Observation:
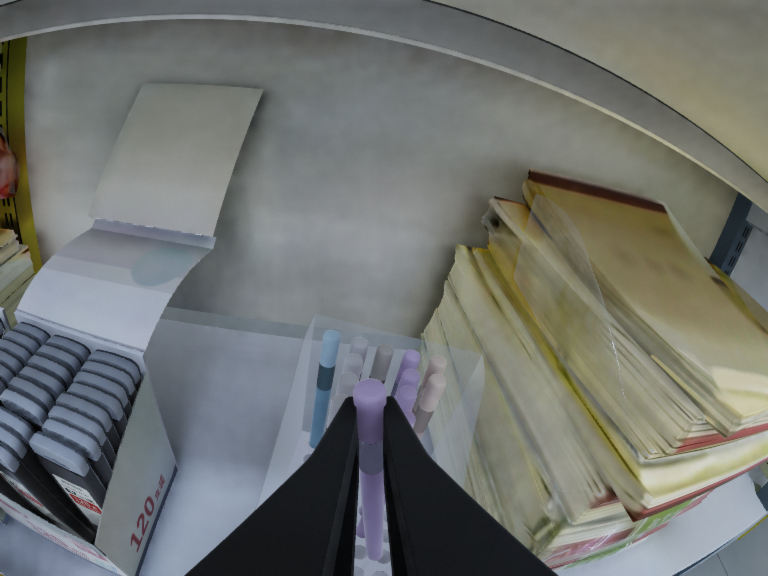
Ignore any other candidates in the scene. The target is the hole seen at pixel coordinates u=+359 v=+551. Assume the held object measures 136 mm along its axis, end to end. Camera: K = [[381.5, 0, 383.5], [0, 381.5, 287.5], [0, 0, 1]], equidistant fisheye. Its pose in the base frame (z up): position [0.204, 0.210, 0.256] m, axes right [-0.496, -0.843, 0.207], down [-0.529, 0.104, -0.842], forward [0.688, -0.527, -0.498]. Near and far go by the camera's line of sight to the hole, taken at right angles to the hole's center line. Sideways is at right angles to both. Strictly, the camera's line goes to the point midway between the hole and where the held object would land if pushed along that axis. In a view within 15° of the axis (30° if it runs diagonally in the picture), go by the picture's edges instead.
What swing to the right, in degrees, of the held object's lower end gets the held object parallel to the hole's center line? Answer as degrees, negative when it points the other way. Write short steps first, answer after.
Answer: Lower end at (374,554)
50 mm back along its center line: (373,520)
If it were straight, that would be at (396,518)
The difference has a component of 19.7 px to the left
At about 2.32 px/mm, that's 19.7 / 2.32 = 8.5 mm
Its tail end leans asin(8.5 / 50) = 10° that way, so its lower end points to the right
Answer: -10

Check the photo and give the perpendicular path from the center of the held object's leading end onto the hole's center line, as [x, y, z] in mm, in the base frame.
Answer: [7.0, 3.8, 0.0]

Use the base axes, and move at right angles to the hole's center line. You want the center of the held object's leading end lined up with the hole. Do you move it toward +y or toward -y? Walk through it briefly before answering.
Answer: Move to the right ≈ -7.9 mm, along [-0.82, -0.57, 0.00]
Move further from the camera ≈ 0.9 mm, along [0.57, -0.82, 0.00]
y: -7.9 × -0.57 + 0.9 × -0.82 = 3.8 mm
Answer: +y

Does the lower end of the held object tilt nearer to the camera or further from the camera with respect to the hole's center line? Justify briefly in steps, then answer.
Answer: Lower end at (374,554)
50 mm back along its center line: (373,520)
If it were straight, that would be at (396,518)
The difference has a component of 10.3 px nearer to the camera
At about 1.99 px/mm, that's 10.3 / 1.99 = 5.2 mm
Its tail end leans asin(5.2 / 50) = 6° that way, so its lower end points further from the camera
Answer: Further

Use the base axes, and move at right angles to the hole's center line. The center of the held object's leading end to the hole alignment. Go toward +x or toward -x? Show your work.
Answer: Move to the right ≈ -7.9 mm, along [-0.82, -0.57, 0.00]
Move further from the camera ≈ 0.9 mm, along [0.57, -0.82, 0.00]
x: -7.9 × -0.82 + 0.9 × 0.57 = 7.0 mm
Answer: +x

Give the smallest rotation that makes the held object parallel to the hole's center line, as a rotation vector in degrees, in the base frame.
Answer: [11, -5, 0]

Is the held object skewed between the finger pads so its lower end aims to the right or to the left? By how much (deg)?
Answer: 0°
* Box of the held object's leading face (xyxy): [366, 547, 382, 561]
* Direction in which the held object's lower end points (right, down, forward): [-0.01, 0.85, 0.53]
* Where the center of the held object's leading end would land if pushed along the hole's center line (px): (371,559)
